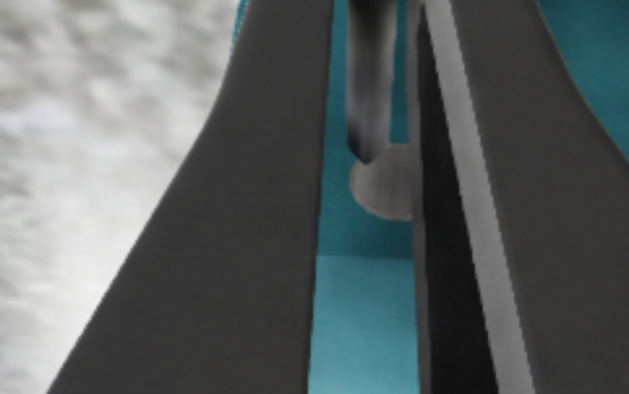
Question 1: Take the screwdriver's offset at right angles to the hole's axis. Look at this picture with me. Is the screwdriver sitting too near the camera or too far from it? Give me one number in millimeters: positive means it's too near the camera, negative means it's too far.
+1.6 mm

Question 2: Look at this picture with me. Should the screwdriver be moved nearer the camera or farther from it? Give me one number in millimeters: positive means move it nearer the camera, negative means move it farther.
-1.6 mm

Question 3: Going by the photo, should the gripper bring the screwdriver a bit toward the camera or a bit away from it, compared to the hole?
A bit away from the camera, 1.6 mm.

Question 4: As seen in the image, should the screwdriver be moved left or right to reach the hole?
Right

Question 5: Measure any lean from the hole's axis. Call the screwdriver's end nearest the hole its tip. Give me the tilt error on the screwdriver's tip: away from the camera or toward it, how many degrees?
Away from the camera, 7°

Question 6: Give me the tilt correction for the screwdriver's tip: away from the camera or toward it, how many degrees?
Toward the camera, 7°

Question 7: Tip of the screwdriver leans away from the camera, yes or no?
Yes
